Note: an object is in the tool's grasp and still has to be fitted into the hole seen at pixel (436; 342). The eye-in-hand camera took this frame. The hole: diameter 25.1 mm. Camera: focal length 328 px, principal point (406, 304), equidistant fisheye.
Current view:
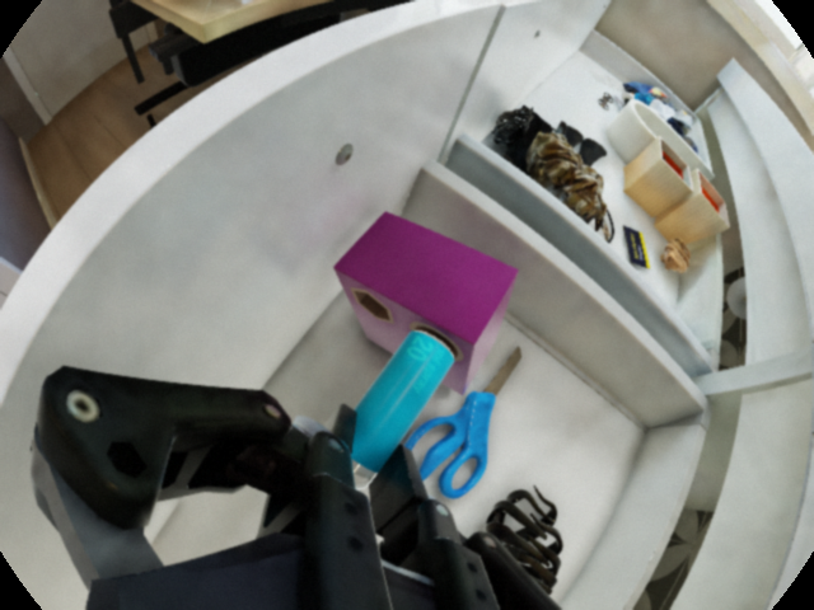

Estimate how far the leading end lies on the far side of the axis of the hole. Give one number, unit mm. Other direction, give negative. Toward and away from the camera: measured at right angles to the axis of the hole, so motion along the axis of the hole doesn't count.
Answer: -15.7
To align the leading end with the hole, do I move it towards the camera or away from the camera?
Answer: Away
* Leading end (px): (433, 344)
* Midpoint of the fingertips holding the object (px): (363, 445)
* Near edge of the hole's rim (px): (441, 335)
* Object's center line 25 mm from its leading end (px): (401, 390)
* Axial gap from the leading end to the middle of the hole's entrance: 6.6 mm
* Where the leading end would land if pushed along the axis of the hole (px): (441, 332)
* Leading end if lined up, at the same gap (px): (428, 352)
